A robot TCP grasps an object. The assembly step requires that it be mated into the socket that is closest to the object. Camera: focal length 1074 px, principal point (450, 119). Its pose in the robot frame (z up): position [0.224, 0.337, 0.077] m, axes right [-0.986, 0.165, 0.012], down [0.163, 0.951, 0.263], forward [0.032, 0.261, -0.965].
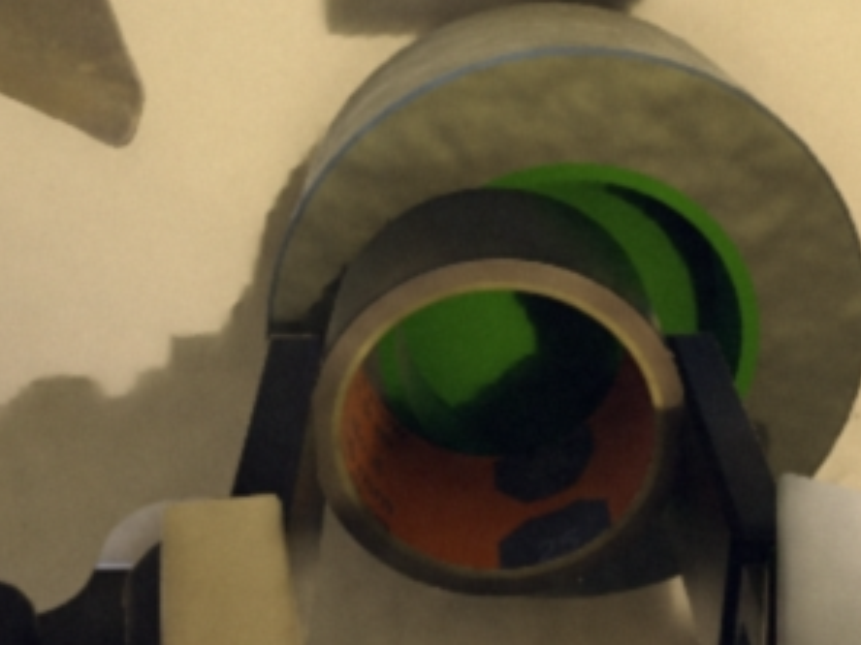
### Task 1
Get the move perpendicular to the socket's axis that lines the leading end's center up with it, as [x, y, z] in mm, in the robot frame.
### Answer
[-11.0, 4.5, 0.0]
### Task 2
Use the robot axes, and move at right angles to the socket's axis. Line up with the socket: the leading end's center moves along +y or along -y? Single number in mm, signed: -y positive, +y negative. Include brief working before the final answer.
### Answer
Move right ≈ 10.9 mm, along [-1.00, -0.02, 0.00]
Move to the far side ≈ 4.7 mm, along [-0.02, 1.00, 0.00]
y: 10.9 × -0.02 + 4.7 × 1.0 = 4.5 mm
Answer: -4.5
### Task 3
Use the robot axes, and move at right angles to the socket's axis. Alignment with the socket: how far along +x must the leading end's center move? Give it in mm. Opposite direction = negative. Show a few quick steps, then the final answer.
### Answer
Move right ≈ 10.9 mm, along [-1.00, -0.02, 0.00]
Move to the far side ≈ 4.7 mm, along [-0.02, 1.00, 0.00]
x: 10.9 × -1.0 + 4.7 × -0.02 = -11.0 mm
Answer: -11.0
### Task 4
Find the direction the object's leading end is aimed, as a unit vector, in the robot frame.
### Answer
[-0.02, 0.00, -1.00]
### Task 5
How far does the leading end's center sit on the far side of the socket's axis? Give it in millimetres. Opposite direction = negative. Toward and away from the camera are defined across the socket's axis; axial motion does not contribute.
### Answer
-4.7
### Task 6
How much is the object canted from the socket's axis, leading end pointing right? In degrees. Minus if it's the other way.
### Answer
+1
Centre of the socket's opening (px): (569, 344)
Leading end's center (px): (491, 338)
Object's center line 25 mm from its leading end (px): (498, 434)
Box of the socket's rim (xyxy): [397, 181, 741, 495]
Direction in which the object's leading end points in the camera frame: [0.00, -0.26, 0.96]
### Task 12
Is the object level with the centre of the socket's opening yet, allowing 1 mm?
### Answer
No
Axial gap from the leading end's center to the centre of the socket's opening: 3.1 mm
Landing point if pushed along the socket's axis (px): (490, 329)
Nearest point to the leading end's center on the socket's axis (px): (571, 354)
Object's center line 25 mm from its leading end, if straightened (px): (501, 433)
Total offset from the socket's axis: 11.8 mm
